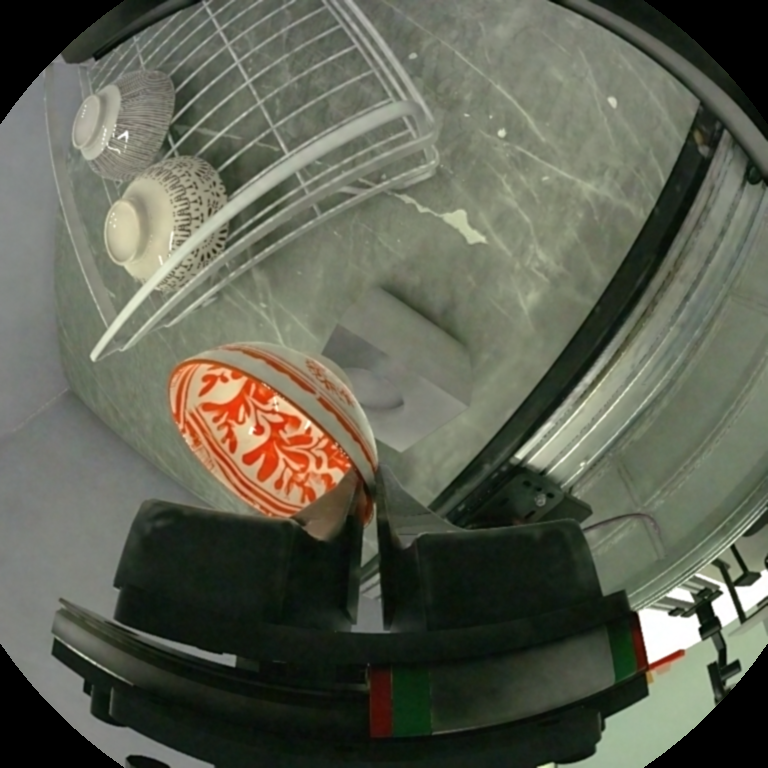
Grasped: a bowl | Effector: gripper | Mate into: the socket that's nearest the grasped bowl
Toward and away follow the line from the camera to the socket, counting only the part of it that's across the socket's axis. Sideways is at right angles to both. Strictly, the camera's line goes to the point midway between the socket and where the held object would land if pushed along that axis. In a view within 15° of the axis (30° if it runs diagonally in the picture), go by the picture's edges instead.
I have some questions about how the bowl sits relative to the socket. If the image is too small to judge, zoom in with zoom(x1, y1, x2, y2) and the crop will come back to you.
zoom(150, 220, 510, 580)
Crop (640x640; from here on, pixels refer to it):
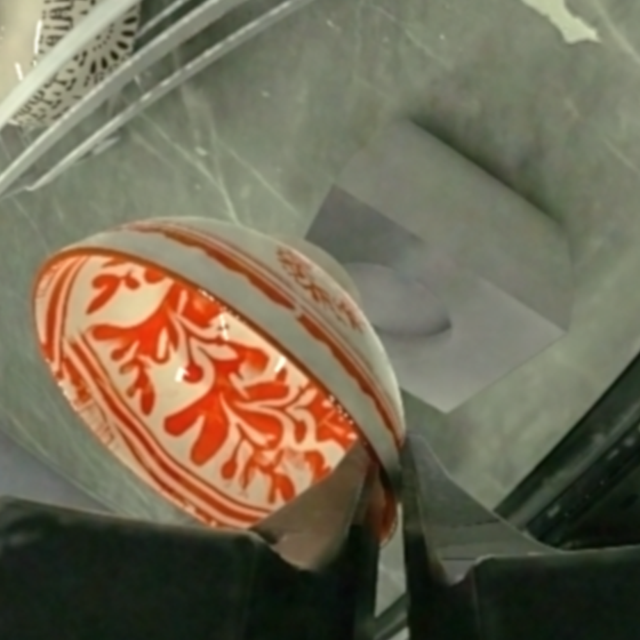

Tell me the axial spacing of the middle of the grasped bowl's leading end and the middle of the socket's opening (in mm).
20.0 mm

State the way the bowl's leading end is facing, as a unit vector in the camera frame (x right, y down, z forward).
[0.32, -0.57, 0.75]

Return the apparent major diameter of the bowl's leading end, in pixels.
143 px

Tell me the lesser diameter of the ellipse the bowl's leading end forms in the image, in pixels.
96 px

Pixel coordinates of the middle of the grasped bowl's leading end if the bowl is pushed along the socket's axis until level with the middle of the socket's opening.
(323, 254)

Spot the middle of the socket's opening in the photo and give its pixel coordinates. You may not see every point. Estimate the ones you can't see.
(382, 315)

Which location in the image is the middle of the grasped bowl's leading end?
(298, 295)

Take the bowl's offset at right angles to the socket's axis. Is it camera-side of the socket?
Yes.

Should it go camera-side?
No.

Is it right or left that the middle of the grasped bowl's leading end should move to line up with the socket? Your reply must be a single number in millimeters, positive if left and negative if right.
-29.4

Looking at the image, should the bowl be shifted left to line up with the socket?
No

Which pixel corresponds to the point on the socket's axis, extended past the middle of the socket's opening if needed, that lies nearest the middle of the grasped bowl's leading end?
(363, 357)

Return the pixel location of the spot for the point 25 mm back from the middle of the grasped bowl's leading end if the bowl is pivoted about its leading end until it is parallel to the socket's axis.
(263, 353)

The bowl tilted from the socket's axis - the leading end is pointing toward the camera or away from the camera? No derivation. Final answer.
Away

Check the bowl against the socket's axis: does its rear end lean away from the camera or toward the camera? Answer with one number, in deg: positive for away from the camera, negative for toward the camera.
-9

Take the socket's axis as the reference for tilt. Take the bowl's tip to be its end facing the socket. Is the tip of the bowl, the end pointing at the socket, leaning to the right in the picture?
Yes
